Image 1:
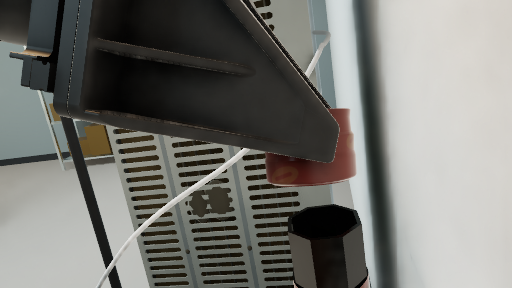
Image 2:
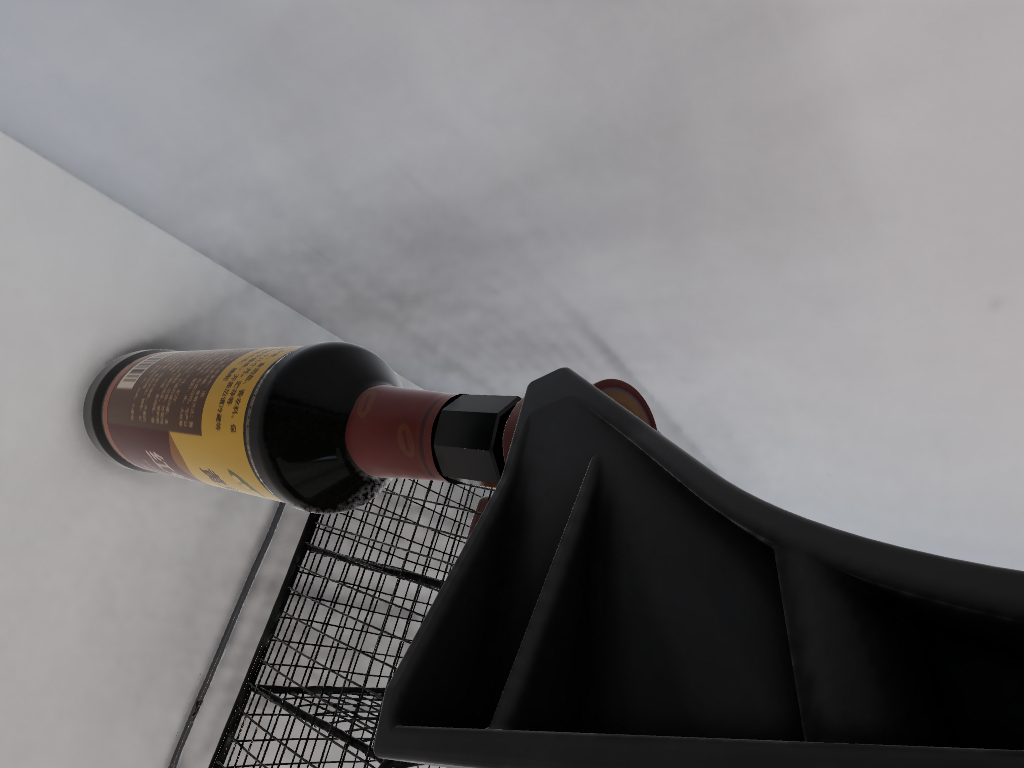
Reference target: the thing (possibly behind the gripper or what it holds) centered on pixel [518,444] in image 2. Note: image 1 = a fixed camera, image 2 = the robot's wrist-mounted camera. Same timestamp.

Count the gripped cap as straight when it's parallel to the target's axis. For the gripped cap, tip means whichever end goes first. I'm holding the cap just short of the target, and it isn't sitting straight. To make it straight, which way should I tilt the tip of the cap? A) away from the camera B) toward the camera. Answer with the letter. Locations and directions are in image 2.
B

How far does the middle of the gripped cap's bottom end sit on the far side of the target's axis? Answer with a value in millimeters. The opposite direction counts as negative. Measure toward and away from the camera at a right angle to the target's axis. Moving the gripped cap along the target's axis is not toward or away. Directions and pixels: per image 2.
-6.0

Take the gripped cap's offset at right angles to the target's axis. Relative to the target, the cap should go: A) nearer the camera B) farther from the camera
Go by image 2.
B

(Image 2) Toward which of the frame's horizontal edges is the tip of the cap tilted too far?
Toward the bottom edge

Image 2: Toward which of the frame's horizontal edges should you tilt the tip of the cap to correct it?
Toward the top edge

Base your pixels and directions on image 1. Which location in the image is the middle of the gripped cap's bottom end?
x=311, y=181

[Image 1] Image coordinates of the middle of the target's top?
x=322, y=220

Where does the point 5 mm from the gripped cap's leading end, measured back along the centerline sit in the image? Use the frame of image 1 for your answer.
x=310, y=167

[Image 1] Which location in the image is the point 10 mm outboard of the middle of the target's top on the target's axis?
x=319, y=194

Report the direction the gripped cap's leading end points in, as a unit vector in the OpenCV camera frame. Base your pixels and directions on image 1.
[0.09, 1.00, 0.00]

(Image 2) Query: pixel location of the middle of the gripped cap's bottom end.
x=545, y=449

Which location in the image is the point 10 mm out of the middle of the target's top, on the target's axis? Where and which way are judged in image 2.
x=548, y=446

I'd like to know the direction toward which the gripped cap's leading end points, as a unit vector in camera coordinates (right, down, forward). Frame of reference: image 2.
[-0.64, 0.12, 0.76]

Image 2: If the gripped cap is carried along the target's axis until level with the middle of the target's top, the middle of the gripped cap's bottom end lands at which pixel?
x=506, y=446

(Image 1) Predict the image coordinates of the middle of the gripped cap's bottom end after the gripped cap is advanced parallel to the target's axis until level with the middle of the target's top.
x=315, y=214

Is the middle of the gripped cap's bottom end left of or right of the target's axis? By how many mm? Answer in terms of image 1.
Left, 2.2 mm

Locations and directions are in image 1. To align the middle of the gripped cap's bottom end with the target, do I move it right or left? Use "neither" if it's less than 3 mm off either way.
neither
